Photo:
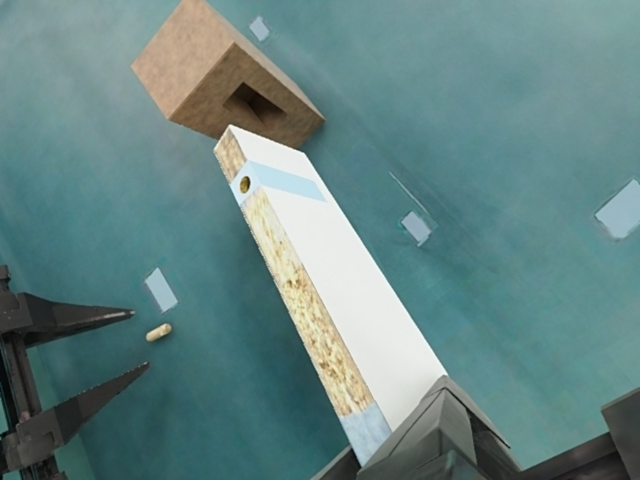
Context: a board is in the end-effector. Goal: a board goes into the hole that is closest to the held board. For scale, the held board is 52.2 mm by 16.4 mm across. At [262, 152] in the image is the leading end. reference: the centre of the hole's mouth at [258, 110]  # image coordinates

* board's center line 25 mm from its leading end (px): [279, 183]
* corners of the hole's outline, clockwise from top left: [243, 81], [289, 114], [270, 133], [220, 106]
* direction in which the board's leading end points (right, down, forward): [-0.44, -0.75, 0.49]
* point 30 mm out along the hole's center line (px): [286, 147]
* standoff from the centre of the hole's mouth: 28 mm
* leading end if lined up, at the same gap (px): [285, 145]
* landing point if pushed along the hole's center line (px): [235, 115]

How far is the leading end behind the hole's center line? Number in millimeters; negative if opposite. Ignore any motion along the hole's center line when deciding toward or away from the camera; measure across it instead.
-10

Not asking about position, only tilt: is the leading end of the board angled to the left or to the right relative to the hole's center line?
right

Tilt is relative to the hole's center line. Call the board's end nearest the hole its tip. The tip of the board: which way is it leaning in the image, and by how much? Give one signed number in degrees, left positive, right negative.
-5°

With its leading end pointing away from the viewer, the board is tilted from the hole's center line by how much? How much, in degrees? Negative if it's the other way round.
16

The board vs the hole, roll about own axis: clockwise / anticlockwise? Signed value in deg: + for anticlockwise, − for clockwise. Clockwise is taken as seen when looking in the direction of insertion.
12
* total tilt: 17°
